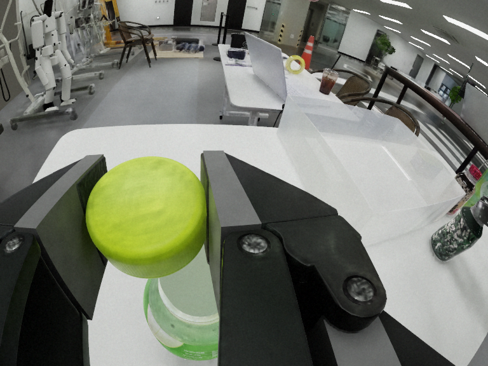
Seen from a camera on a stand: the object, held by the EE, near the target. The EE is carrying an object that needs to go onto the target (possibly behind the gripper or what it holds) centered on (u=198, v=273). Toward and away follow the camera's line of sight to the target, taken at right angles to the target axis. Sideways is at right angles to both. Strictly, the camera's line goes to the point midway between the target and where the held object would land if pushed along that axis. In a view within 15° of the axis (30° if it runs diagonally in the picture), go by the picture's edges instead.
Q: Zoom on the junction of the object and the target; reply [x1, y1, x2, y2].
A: [10, 106, 270, 366]
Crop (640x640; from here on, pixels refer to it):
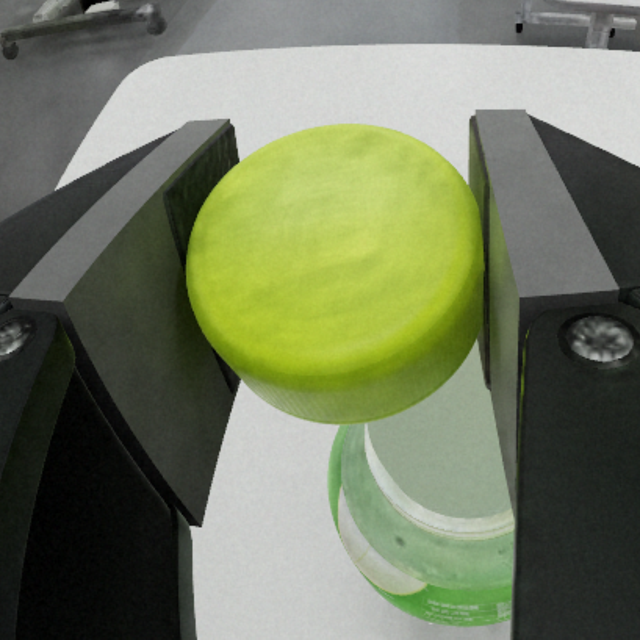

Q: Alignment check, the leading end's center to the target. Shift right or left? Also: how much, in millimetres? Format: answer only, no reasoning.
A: Right, 10.1 mm

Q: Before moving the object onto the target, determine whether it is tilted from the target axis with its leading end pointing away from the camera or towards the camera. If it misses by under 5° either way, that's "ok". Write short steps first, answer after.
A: If it were straight, the object would be seen about 34° from end-on
It's seen about 33° from end-on
Its tail end leans 34 - 33 = 1° towards the camera, so its leading end points away from the camera
Answer: ok

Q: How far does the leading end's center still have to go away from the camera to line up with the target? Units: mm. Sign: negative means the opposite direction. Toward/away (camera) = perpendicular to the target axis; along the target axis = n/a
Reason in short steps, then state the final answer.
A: Leading end at [347, 289], target at [464, 412]
Gap along the axis ≈ 18.0 mm
Pushed straight on, it lands at [372, 359]
Its miss has a component of 72.6 px away from the camera
Scale that way ≈ 6.88 px/mm
Offset = 72.6 / 6.88 = 10.6 mm
Answer: -10.6
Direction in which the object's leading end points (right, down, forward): [-0.16, 0.66, 0.74]
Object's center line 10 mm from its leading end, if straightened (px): [328, 231]
